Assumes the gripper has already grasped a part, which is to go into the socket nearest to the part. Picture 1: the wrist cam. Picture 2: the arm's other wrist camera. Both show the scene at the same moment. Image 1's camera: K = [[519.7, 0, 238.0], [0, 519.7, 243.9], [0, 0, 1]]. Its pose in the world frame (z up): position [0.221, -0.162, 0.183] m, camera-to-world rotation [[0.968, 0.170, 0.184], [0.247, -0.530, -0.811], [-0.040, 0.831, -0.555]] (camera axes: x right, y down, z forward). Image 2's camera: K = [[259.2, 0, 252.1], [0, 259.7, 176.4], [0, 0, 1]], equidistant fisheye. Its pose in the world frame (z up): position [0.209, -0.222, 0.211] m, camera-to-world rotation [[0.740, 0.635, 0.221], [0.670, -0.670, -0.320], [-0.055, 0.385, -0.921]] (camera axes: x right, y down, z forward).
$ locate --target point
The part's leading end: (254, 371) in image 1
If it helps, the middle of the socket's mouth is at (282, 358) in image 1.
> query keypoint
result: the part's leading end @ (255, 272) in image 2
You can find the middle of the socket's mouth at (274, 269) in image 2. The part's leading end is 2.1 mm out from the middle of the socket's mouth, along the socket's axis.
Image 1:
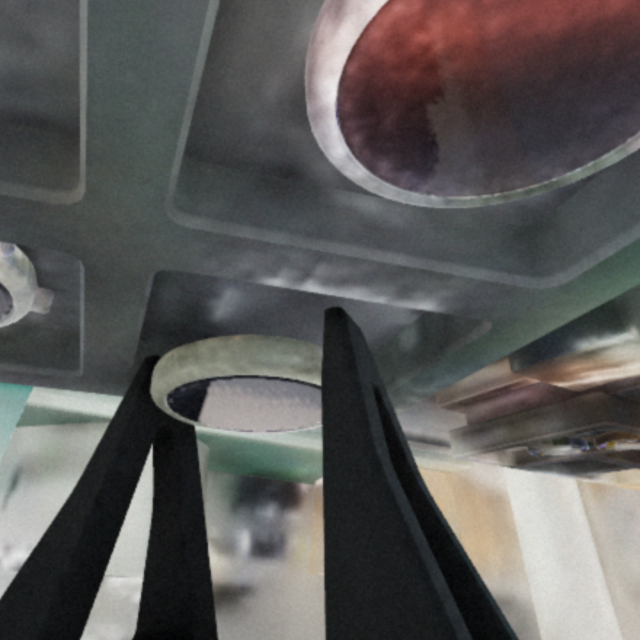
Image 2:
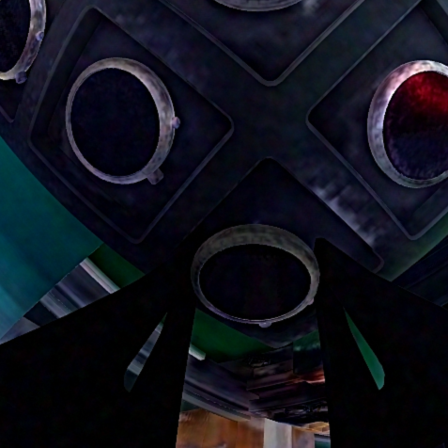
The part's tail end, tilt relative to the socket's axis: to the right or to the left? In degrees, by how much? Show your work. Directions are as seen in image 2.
Leading end at (255, 272)
10 mm back along its center line: (254, 292)
If it were straight, that would be at (253, 292)
The difference has a component of 0.5 px to the right
At about 2.99 px/mm, that's 0.5 / 2.99 = 0.2 mm
Its tail end leans asin(0.2 / 10) = 1° that way, so its leading end points to the left
Answer: right, 1°
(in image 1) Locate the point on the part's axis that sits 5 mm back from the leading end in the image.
(253, 393)
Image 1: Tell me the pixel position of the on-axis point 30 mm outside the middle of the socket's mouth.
(283, 506)
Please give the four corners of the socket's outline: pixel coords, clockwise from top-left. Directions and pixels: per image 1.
(152, 267), (499, 323), (357, 411), (126, 383)
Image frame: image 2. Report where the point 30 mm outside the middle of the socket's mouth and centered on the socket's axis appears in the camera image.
(275, 337)
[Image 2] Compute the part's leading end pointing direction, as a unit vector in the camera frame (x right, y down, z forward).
[0.04, -0.37, 0.93]
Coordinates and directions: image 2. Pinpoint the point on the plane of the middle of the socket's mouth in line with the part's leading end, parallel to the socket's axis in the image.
(255, 269)
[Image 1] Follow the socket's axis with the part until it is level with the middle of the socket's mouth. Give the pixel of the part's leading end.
(254, 362)
